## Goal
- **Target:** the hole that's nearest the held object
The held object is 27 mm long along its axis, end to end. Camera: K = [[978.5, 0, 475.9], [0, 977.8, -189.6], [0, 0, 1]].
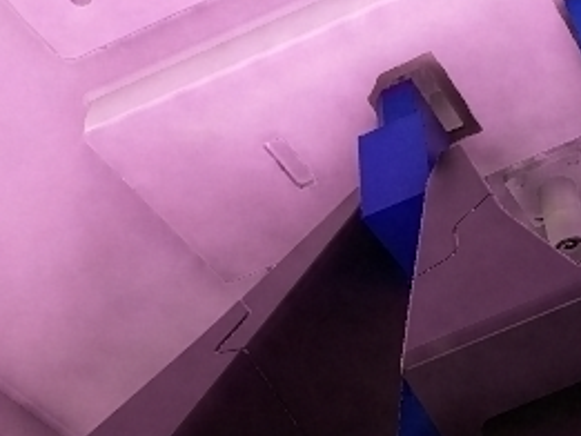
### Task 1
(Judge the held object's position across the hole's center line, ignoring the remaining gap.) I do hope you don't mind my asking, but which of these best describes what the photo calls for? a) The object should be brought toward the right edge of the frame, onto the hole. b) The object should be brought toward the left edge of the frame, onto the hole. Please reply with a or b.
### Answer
a
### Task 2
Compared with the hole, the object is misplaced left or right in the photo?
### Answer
Left
